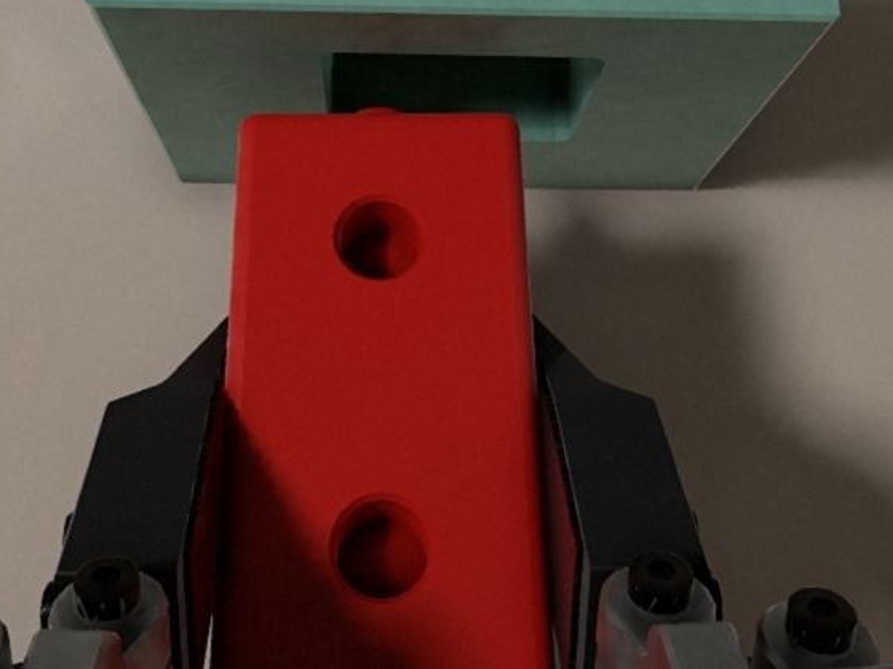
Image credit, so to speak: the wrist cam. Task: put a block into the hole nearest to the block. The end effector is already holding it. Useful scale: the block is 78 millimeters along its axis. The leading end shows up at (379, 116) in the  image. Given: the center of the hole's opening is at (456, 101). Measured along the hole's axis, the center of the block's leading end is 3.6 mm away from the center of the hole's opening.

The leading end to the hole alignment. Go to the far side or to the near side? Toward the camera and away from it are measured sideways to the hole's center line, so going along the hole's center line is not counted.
far side
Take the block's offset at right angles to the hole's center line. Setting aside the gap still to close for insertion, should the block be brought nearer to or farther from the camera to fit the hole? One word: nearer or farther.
farther
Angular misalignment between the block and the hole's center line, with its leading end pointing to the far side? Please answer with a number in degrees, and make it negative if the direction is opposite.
11
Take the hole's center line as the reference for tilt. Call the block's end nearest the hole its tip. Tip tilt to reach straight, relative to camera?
11° toward the camera.
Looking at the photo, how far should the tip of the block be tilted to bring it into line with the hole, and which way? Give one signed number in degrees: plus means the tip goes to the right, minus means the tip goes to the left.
2°
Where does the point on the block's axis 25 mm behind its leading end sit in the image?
(380, 287)
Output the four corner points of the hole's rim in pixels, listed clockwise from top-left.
(319, 52), (607, 57), (570, 141), (329, 137)
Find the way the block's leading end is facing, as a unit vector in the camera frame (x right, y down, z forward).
[-0.01, -0.85, 0.52]
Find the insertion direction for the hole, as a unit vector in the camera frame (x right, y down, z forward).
[0.02, -0.94, 0.35]
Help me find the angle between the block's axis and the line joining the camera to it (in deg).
61
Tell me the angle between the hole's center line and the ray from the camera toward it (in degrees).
71
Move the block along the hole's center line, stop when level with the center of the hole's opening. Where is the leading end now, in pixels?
(379, 92)
